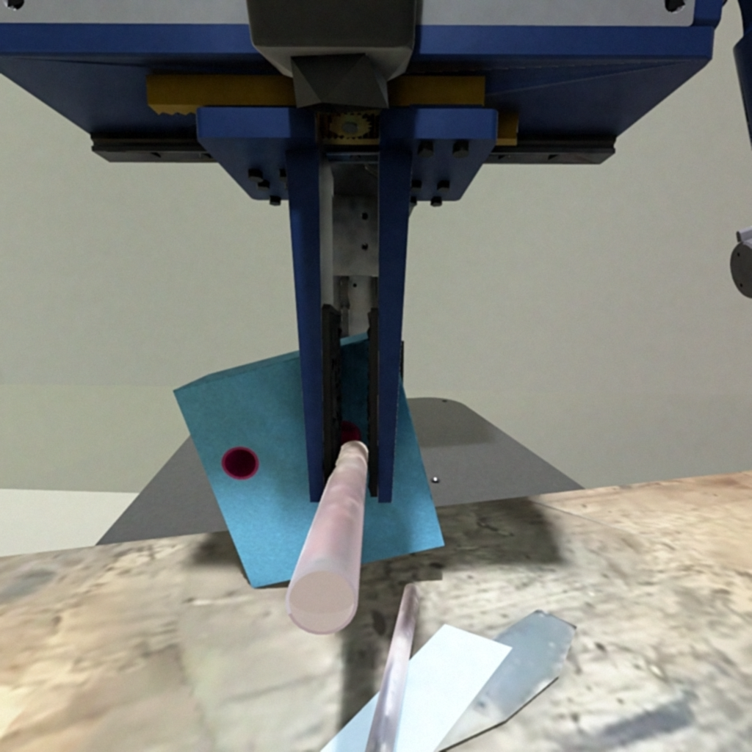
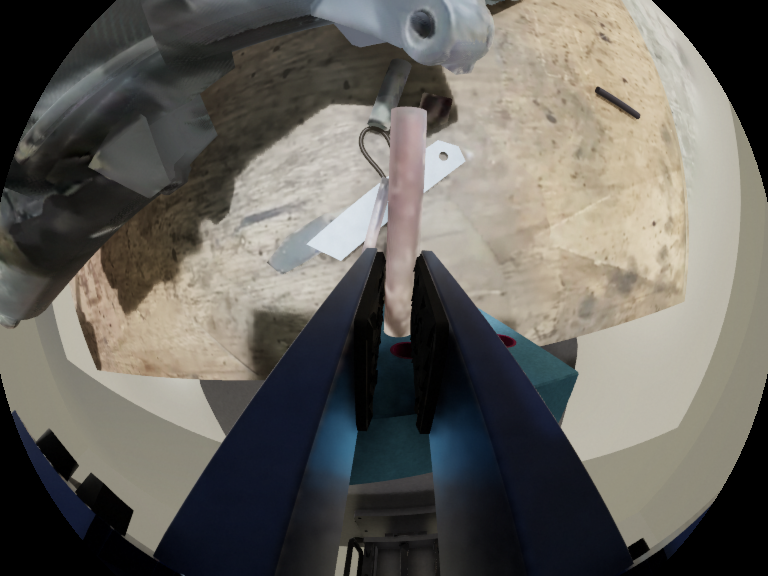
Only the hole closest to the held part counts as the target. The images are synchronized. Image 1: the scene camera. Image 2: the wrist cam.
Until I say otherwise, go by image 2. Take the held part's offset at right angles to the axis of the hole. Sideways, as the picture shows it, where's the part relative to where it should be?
Too far left
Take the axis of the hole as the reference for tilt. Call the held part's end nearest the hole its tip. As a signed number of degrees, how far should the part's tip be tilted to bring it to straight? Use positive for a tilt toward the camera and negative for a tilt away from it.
+8°
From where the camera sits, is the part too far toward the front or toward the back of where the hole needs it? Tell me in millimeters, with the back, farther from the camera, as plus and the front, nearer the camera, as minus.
+3.3 mm
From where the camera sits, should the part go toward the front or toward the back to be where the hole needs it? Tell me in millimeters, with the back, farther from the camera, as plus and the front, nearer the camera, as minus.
-3.3 mm
